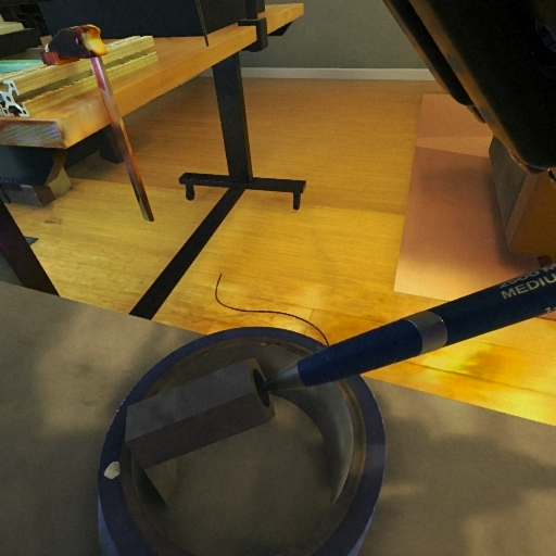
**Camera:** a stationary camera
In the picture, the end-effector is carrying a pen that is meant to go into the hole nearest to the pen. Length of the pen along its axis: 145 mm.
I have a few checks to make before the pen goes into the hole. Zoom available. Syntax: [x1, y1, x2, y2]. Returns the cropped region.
[230, 310, 370, 450]
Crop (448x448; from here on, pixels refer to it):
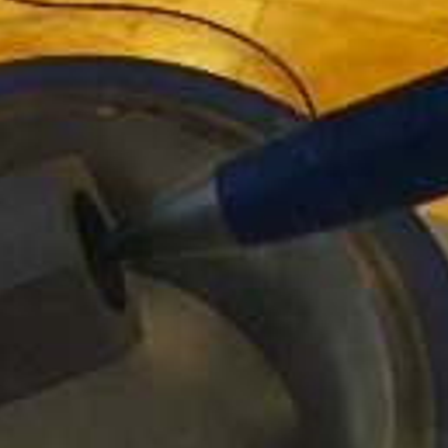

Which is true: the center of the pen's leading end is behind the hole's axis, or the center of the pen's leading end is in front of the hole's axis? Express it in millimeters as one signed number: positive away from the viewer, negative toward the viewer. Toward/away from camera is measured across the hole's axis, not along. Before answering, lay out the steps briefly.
Leading end at (112, 247), hole at (100, 250)
Gap along the axis ≈ 0.8 mm
Pushed straight in, it lands at (105, 250)
Its miss has a component of 4.8 px away from the viewer
Scale that way ≈ 2.45 px/mm
Offset = 4.8 / 2.45 = 2.0 mm
Final answer: +2.0

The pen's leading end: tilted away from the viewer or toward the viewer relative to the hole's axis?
Away

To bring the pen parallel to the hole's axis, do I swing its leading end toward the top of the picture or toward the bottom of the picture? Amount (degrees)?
2° down

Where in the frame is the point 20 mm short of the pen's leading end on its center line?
(293, 185)
